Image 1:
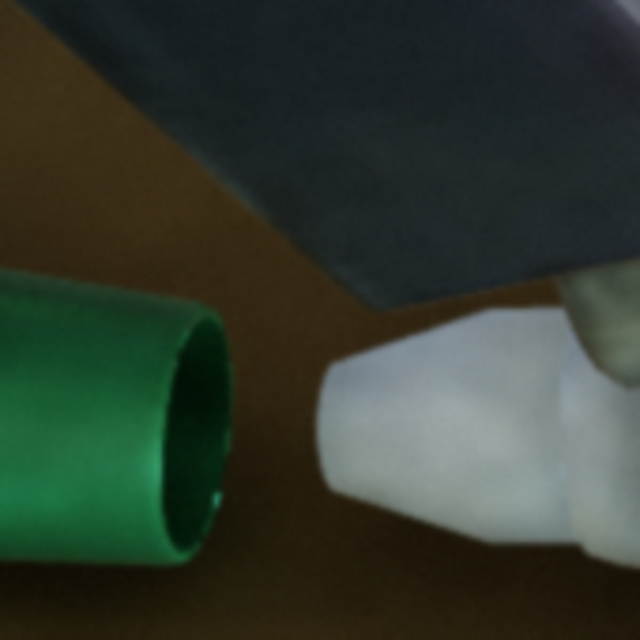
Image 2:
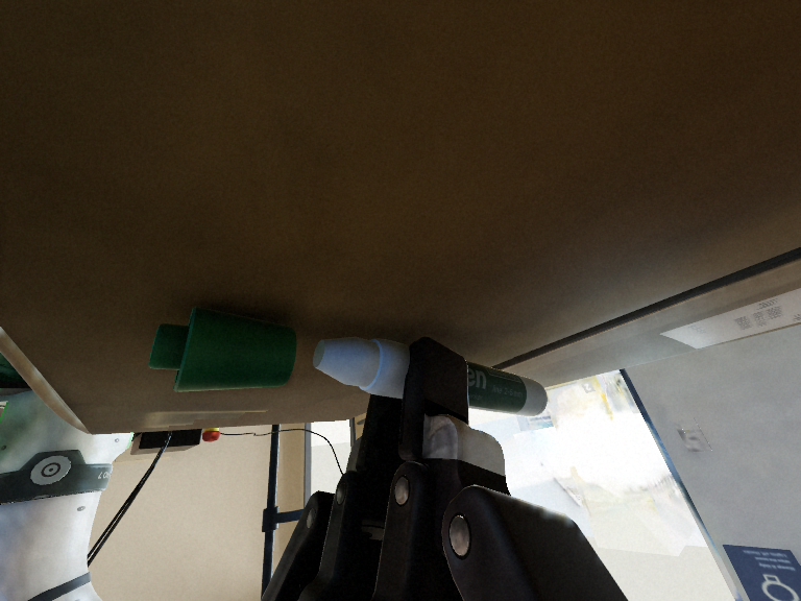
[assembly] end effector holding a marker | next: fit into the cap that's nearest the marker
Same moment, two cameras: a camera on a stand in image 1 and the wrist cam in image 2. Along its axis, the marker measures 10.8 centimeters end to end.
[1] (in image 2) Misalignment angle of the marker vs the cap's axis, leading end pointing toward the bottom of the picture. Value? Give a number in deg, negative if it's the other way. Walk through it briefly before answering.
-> Leading end at (318, 353)
50 mm back along its center line: (444, 379)
If it were straight, that would be at (440, 364)
The difference has a component of 14.6 px toward the bottom of the picture
At about 2.68 px/mm, that's 14.6 / 2.68 = 5.4 mm
Its tail end leans asin(5.4 / 50) = 6° that way, so its leading end points toward the top of the picture
So: -6
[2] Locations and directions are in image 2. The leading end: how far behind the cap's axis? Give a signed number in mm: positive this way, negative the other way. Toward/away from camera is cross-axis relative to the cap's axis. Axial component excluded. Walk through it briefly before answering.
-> Image 2: leading end at (318, 353), cap at (285, 355)
Image 1: leading end at (337, 427), cap at (195, 434)
Let g be the gap along the axis, d the offset away from image 2's camera, and s the offset downward in image 2
s ≈ -1.4 mm
In image 2 it looks 8.6 mm out along the axis: 0.96 g - 0.29 d = 8.6
In image 1 it looks -1.4 mm across the axis (down is positive): 0.85 d - 0.53 s = -1.4
Solving: g = 8.2 mm, d = -2.5 mm
So: -2.5
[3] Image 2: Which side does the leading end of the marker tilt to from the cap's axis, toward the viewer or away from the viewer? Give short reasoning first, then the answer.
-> Leading end at (318, 353)
50 mm back along its center line: (444, 379)
If it were straight, that would be at (440, 364)
The difference has a component of 5.2 px toward the viewer
At about 1.92 px/mm, that's 5.2 / 1.92 = 2.7 mm
Its tail end leans asin(2.7 / 50) = 3° that way, so its leading end points away from the viewer
So: Away
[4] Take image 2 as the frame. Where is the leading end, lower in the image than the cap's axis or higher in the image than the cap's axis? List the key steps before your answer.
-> Leading end at (318, 353), cap at (285, 355)
Gap along the axis ≈ 8.2 mm
Pushed straight in, it lands at (289, 350)
Its miss has a component of 5.4 px toward the top of the picture
Scale that way ≈ 3.77 px/mm
Offset = 5.4 / 3.77 = 1.4 mm
So: Higher
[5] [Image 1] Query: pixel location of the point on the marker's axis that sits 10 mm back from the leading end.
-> (492, 425)
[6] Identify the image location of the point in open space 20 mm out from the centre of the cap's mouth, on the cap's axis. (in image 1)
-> (511, 467)
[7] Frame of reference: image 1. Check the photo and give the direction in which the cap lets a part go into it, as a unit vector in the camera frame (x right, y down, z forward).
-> [-0.98, -0.09, 0.15]
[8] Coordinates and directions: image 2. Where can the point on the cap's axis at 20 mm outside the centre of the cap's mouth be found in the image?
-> (350, 361)
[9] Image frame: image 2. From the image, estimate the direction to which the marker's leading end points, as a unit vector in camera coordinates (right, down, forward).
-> [-0.80, -0.30, -0.53]
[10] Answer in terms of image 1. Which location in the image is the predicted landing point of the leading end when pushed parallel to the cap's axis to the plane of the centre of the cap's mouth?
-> (209, 414)
